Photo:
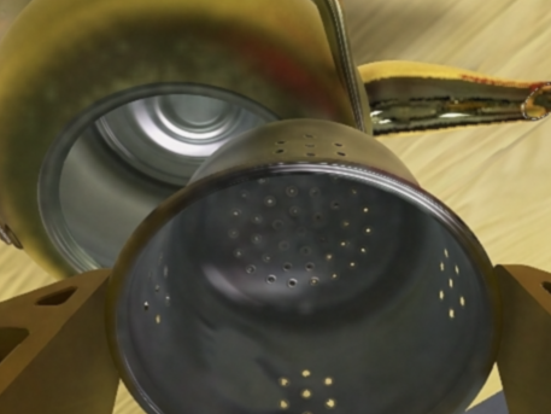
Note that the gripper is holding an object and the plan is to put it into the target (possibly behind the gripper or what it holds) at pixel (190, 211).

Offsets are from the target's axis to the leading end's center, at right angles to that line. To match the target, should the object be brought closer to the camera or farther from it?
Farther
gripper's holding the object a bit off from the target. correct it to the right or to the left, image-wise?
to the left
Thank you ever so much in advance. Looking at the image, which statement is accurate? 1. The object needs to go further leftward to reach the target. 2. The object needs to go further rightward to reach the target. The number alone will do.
1
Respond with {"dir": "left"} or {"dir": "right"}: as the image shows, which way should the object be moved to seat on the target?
{"dir": "left"}
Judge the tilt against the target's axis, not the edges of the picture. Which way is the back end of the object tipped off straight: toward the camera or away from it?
The back end is tipped toward the camera.
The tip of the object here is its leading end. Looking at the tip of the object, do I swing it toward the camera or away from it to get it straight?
Toward
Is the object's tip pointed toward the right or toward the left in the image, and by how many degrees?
Toward the right, 9°
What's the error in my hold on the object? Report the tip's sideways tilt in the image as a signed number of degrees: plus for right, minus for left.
9°
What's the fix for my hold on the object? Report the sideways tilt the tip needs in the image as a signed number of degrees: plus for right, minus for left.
-9°
